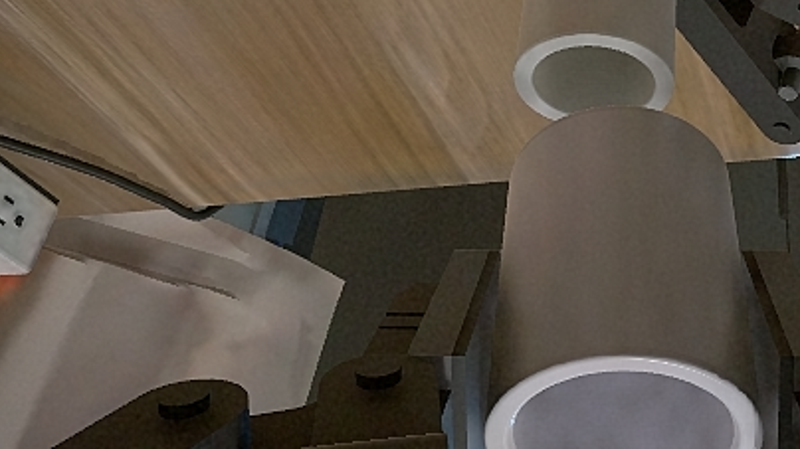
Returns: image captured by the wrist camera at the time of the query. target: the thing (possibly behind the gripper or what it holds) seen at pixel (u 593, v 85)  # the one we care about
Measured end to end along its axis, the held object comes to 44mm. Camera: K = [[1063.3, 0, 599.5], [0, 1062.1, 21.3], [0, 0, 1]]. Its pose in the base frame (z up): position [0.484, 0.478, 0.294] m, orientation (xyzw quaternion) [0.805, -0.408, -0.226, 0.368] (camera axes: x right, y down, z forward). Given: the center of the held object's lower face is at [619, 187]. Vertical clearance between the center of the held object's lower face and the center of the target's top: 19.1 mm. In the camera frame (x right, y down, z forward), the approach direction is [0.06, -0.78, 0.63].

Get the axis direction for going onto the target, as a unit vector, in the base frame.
[0.00, 0.00, -1.00]
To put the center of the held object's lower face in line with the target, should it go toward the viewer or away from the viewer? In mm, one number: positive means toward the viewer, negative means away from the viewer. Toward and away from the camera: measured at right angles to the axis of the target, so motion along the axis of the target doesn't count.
0
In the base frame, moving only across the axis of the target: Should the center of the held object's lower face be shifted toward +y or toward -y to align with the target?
+y
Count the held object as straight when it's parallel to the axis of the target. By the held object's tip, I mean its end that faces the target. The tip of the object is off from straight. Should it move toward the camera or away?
toward
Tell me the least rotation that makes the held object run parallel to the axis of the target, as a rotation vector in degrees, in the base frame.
[6, -15, 0]
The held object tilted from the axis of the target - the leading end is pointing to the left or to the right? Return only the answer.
left
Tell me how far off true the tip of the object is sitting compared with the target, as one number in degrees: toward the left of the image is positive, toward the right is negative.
2.8°
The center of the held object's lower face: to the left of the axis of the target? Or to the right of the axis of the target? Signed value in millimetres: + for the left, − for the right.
-5
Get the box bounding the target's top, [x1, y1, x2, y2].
[512, 36, 672, 129]
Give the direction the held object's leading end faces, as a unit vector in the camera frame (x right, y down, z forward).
[0.00, -0.58, 0.81]
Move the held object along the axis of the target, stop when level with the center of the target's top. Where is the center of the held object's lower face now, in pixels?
[625, 86]
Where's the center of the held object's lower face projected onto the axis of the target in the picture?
[584, 185]
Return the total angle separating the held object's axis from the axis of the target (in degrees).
15.7
